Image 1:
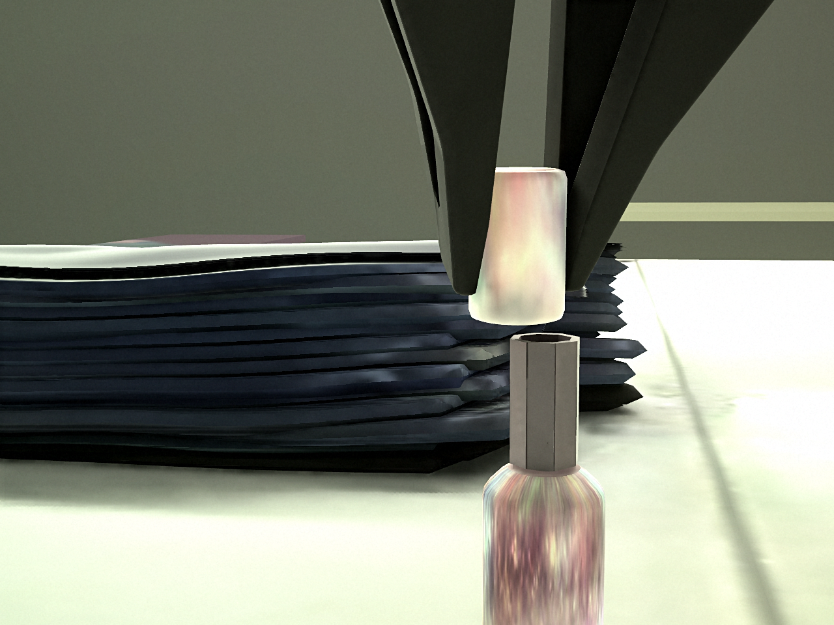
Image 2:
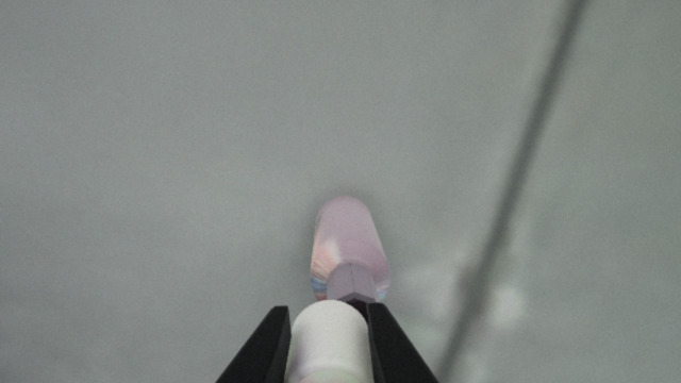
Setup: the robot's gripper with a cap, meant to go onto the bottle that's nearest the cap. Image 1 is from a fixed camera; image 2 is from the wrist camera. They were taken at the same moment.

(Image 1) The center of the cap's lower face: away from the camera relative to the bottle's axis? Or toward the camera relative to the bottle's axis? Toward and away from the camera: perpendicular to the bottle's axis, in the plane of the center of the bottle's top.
Toward
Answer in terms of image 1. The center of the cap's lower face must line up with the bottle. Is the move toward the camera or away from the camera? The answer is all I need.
Away
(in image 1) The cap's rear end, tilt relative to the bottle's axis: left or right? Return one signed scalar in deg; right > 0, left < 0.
0.3
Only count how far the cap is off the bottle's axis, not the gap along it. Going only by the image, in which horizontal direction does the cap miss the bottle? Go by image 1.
Leftward
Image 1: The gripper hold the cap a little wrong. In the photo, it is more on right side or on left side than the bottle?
Left side
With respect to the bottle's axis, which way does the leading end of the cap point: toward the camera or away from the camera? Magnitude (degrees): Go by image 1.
Away, 3.4 deg
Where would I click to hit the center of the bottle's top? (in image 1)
(545, 337)
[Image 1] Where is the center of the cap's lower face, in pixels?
(516, 317)
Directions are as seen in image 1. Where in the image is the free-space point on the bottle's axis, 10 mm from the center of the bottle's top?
(545, 282)
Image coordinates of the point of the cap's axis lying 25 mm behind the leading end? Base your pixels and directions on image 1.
(517, 174)
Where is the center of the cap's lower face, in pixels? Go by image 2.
(330, 333)
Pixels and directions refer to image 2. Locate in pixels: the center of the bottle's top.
(355, 319)
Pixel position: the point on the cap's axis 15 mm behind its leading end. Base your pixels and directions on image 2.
(329, 370)
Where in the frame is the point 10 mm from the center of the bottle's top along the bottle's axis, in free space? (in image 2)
(357, 338)
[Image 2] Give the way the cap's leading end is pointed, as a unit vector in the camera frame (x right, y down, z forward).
[-0.01, -0.22, 0.98]
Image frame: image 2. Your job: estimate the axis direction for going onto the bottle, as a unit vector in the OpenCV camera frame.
[-0.02, -0.16, 0.99]
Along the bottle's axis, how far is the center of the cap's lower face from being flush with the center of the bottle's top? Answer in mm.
4 mm
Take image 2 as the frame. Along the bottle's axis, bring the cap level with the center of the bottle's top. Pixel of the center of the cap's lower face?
(330, 325)
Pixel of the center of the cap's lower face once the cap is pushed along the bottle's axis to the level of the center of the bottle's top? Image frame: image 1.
(516, 340)
